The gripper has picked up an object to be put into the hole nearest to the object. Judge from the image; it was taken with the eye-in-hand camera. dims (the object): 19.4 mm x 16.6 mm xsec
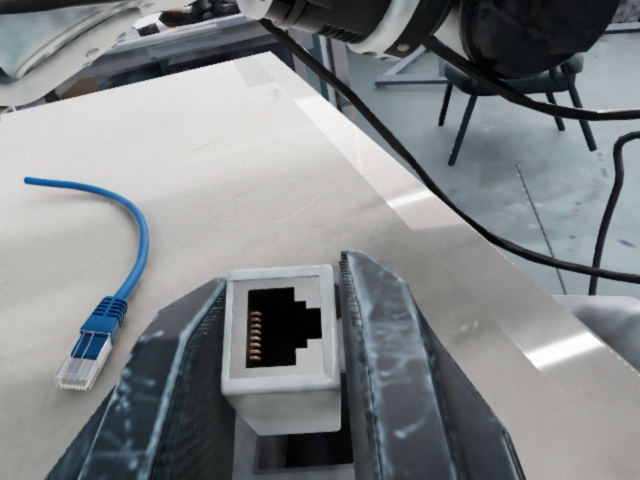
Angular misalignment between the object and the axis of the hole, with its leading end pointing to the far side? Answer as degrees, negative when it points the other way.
26.7

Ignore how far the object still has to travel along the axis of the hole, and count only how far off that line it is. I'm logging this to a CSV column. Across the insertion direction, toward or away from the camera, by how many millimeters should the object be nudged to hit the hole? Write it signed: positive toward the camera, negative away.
3.0

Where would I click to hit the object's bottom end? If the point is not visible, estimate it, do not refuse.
[298, 384]

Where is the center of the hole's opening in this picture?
[308, 416]

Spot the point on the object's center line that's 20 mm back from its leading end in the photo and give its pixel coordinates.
[289, 355]

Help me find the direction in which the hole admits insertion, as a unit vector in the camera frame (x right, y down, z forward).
[0.17, 0.83, 0.54]

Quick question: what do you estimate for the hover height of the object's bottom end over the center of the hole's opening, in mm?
7.2 mm

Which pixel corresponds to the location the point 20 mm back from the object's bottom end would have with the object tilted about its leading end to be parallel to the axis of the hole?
[277, 313]
